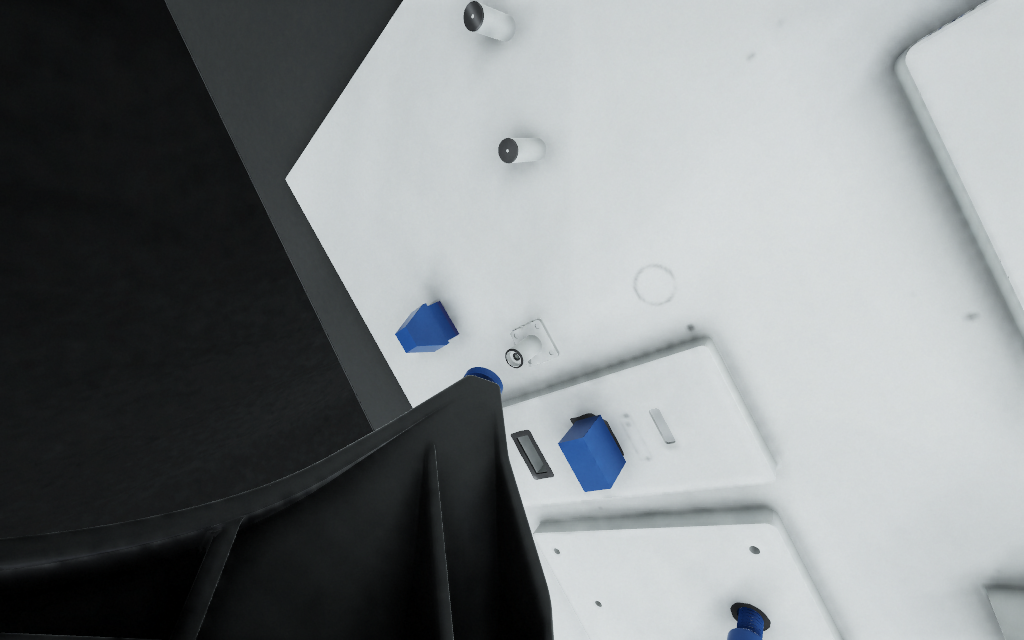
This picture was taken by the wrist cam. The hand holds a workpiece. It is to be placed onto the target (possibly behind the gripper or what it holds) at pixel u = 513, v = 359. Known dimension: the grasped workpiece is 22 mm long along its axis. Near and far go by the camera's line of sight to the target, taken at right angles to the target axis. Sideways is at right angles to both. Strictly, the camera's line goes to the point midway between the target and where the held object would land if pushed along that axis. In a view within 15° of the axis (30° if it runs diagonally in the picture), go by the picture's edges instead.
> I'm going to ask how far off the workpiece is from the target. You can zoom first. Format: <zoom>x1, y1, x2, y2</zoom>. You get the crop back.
<zoom>450, 330, 550, 430</zoom>
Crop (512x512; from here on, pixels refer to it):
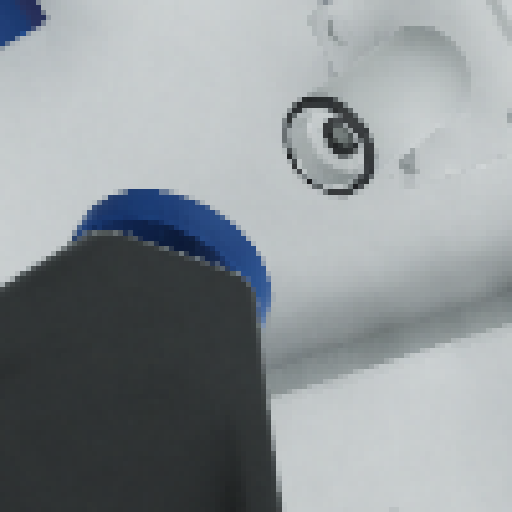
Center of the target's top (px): [325, 148]
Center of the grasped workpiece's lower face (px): [175, 266]
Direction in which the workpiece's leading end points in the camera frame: [0.31, -0.54, 0.79]
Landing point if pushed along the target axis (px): [330, 151]
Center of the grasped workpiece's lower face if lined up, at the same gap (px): [170, 263]
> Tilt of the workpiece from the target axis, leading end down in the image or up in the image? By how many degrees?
Up, 18°
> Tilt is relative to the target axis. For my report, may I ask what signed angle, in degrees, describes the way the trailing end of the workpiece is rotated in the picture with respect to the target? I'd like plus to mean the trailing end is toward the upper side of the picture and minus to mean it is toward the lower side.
-18°
